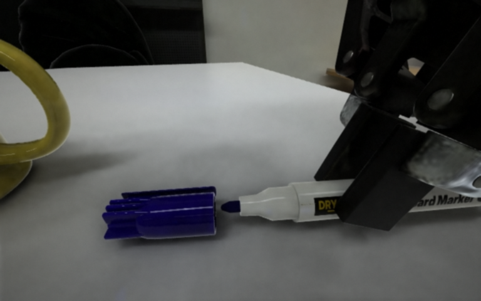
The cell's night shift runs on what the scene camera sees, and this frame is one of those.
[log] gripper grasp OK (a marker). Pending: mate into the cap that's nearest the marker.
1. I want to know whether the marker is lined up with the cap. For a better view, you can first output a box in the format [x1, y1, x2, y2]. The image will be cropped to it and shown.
[200, 170, 300, 270]
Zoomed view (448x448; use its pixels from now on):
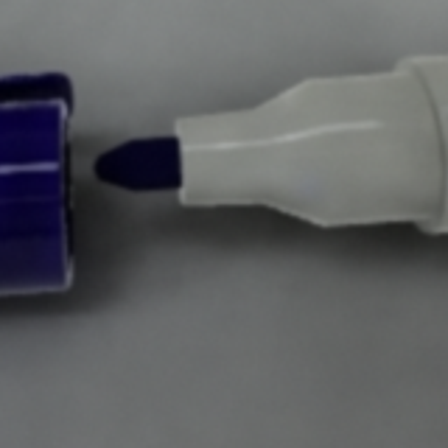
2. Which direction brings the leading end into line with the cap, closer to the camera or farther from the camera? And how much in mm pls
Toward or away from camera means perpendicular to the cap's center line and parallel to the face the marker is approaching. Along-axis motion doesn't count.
Can't tell exactly from this view: probably between 2.0 mm closer and 19.0 mm farther. I'd look again from closer, or from another side.
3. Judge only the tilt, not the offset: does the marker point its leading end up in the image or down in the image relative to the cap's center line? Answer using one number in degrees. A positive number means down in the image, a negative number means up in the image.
0
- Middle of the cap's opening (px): (67, 191)
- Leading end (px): (92, 168)
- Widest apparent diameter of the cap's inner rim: 159 px
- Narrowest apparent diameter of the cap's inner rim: 8 px
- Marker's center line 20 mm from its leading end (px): (320, 151)
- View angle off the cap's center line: 87 degrees
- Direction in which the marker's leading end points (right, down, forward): [-1.00, 0.05, -0.08]
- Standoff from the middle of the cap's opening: 2.3 mm
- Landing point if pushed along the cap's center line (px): (66, 170)
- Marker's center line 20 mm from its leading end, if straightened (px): (319, 152)
